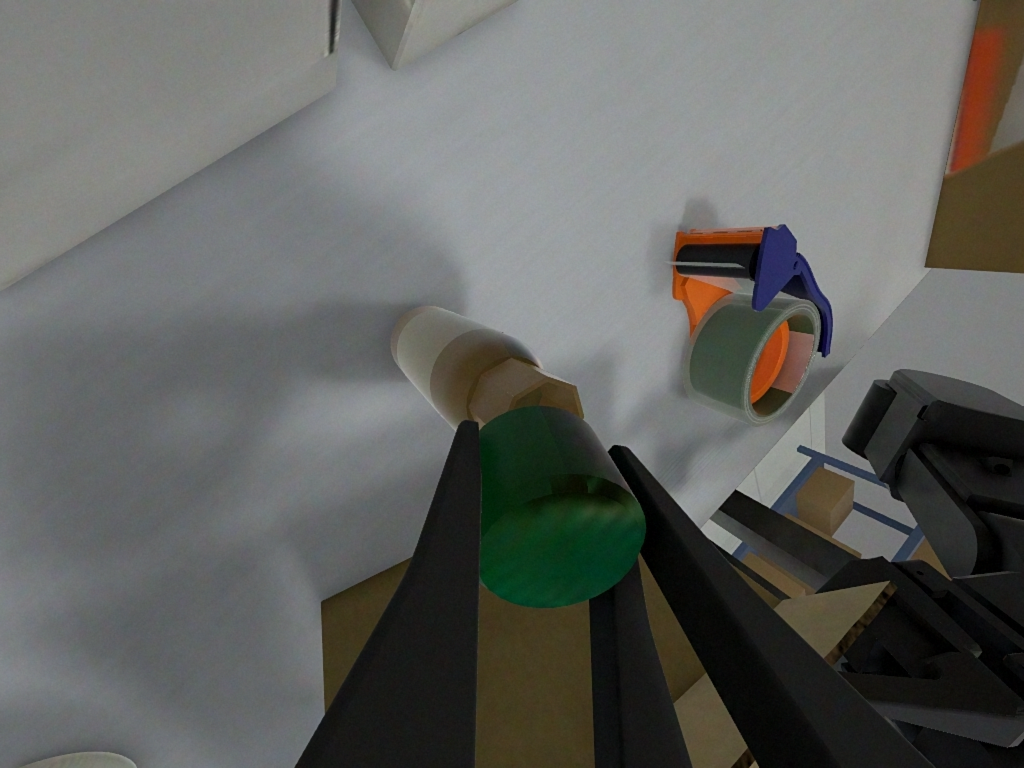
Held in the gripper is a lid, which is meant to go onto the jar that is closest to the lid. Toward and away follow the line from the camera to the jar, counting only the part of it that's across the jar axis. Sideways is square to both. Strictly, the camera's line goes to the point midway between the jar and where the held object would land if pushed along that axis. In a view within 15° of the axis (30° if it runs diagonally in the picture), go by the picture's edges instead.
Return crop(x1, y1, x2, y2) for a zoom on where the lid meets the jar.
crop(390, 290, 700, 600)
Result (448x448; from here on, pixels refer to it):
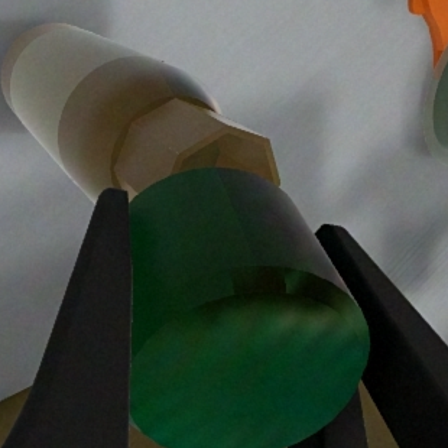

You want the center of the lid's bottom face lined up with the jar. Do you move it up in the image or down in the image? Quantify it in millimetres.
9.0 mm up

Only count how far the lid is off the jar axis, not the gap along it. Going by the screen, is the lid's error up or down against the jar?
The error is down on the screen.

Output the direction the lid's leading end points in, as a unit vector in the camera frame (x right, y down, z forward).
[-0.12, -0.44, 0.89]

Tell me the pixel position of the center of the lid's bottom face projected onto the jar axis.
[260, 224]

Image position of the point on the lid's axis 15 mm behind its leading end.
[229, 330]

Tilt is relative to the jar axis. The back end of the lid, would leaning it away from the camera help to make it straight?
Yes

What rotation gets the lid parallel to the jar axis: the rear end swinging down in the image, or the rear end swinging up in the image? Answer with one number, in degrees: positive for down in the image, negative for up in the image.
-19.0

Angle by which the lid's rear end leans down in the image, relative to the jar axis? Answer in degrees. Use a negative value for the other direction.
19.0

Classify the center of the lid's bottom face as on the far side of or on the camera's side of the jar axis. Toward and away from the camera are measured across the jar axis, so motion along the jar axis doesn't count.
Camera's side

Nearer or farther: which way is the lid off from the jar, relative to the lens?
Nearer

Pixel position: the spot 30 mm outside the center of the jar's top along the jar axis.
[349, 290]

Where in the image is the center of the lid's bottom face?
[208, 255]

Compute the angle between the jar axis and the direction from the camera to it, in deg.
43.0

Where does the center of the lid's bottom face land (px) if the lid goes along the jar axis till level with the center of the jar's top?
[174, 222]

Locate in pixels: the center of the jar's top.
[222, 196]

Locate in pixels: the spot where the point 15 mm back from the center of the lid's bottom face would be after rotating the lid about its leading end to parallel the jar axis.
[268, 313]
